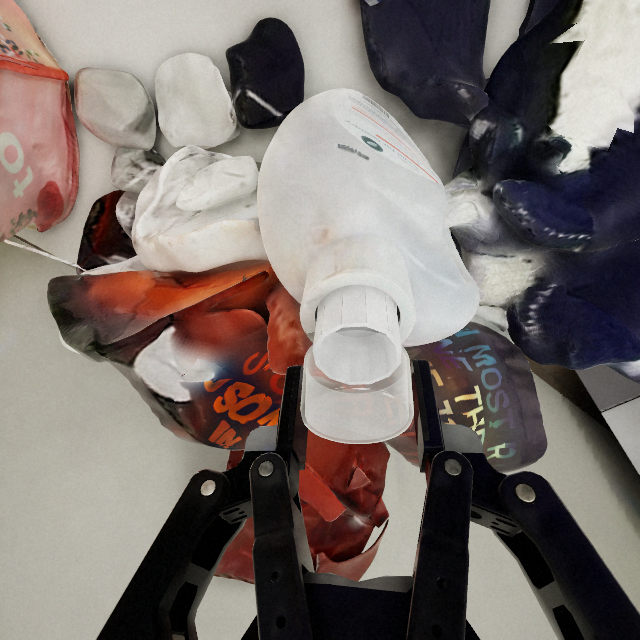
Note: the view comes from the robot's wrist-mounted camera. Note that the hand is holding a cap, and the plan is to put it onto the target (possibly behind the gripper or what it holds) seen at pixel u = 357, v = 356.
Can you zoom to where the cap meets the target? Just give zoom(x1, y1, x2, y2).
zoom(280, 240, 460, 420)
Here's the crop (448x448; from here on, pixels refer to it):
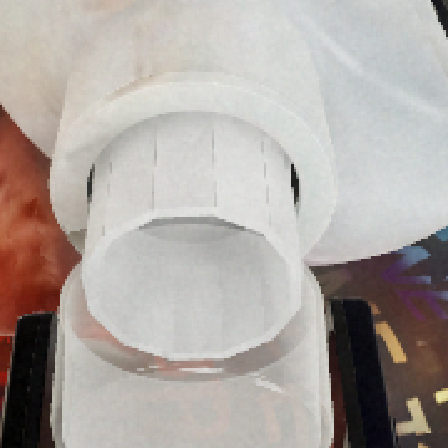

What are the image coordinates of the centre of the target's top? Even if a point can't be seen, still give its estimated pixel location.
(191, 289)

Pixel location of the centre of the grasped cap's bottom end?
(189, 312)

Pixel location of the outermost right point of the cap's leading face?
(323, 312)

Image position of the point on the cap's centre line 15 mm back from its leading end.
(190, 386)

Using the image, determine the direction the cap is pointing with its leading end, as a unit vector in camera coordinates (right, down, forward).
[0.06, -0.72, 0.69]

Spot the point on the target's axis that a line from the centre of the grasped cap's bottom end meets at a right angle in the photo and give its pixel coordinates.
(191, 311)

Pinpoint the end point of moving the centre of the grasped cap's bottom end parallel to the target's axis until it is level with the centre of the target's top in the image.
(189, 291)

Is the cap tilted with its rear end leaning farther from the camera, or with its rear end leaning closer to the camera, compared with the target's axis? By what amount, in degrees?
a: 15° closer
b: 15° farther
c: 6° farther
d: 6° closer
c

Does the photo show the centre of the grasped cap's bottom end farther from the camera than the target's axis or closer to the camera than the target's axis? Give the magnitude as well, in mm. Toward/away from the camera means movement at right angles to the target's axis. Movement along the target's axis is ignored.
0.3 mm farther

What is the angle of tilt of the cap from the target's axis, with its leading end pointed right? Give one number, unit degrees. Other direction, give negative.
-1

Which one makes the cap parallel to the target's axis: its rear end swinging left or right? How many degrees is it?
1° left

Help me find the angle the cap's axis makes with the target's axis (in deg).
6
